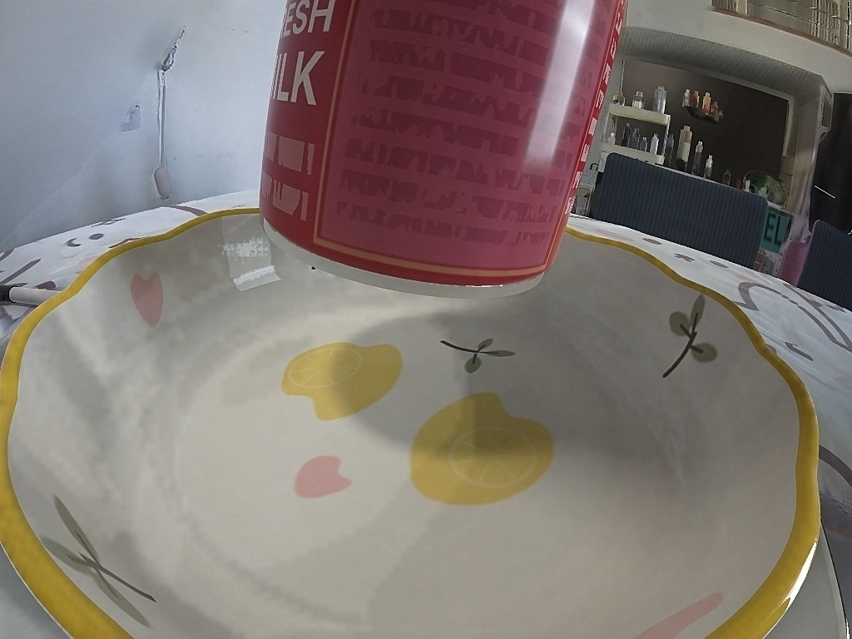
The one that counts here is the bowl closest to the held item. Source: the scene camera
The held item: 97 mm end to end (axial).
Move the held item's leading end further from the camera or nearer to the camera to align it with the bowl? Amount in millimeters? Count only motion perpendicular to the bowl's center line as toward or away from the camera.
Nearer, 15 mm

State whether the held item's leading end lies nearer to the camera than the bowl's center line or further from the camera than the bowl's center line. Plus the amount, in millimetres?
Further, 15 mm

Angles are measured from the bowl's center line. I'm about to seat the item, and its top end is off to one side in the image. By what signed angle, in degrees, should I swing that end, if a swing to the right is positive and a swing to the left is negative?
-7°

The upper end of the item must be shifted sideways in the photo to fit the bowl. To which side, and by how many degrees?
Left, 7°

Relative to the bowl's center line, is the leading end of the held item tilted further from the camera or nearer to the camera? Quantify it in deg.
Further, 3°

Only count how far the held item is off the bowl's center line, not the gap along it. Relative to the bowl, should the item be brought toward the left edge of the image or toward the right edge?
It should be brought toward the right edge.

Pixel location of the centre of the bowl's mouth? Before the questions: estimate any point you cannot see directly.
(417, 274)

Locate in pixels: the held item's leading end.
(406, 230)

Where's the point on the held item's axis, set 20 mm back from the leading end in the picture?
(425, 141)

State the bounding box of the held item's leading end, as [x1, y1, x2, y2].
[263, 193, 542, 298]

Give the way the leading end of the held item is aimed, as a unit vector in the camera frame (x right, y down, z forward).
[-0.20, 0.85, 0.48]

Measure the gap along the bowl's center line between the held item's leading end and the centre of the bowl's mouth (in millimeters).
5 mm

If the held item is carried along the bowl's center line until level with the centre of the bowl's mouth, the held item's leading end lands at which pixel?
(405, 251)
